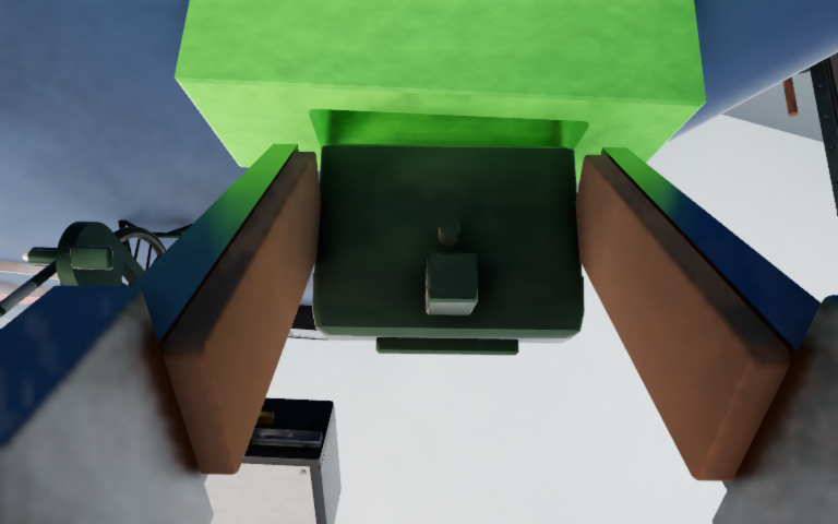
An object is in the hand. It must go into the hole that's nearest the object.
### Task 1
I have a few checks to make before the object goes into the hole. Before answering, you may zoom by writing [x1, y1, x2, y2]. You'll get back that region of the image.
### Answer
[230, 20, 710, 500]
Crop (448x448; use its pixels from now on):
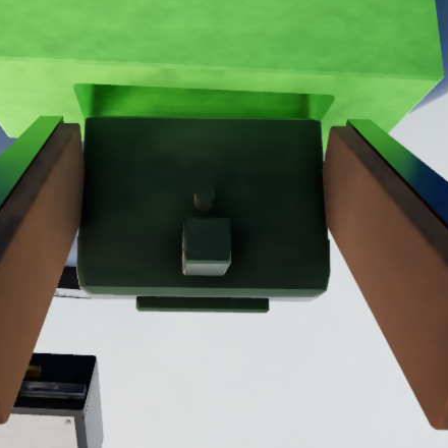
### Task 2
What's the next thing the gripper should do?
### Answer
It's lined up and straight, so guide it straight in.
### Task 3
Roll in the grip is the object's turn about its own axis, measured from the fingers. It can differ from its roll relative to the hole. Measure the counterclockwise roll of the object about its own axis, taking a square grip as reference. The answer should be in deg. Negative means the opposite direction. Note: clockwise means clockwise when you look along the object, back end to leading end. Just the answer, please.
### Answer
-0.2
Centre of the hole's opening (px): (201, 113)
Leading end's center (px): (201, 133)
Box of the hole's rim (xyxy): [71, 82, 337, 139]
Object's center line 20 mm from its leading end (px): (201, 234)
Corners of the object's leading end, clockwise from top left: (83, 113), (322, 116), (303, 150), (95, 147)
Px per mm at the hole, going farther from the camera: 2.6
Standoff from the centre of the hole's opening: 4 mm
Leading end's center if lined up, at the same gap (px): (200, 132)
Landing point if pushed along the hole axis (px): (201, 114)
